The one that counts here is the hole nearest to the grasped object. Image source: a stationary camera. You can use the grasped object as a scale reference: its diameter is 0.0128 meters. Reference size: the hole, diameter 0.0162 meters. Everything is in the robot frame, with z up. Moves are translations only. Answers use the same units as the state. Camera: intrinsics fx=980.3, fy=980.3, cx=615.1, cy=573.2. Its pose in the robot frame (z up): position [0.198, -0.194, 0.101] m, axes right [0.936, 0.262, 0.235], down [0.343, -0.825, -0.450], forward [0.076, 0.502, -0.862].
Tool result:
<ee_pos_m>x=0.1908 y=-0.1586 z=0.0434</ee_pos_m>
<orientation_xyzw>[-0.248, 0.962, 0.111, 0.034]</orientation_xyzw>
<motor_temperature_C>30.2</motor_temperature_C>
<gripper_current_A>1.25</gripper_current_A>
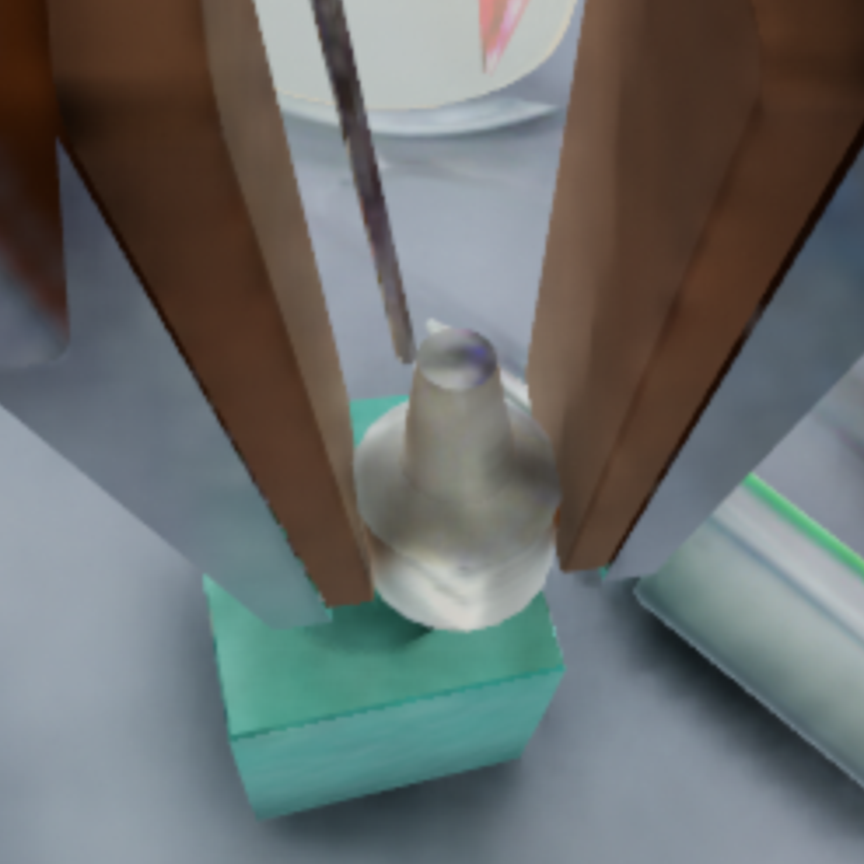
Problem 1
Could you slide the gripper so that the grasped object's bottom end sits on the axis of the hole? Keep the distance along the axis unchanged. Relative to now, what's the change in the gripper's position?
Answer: x=-0.0079 y=0.0037 z=0.0000
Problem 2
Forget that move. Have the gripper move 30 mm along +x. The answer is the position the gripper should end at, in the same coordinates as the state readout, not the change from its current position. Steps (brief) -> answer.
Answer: Now at x=0.1908 y=-0.1586 z=0.0434
Move by x=0.0300 y=0.0000 z=0.0000
x: 0.1908 + 0.0300 = 0.2208
y: -0.1586 + 0.0000 = -0.1586
z: 0.0434 + 0.0000 = 0.0434
Answer: x=0.2208 y=-0.1586 z=0.0434
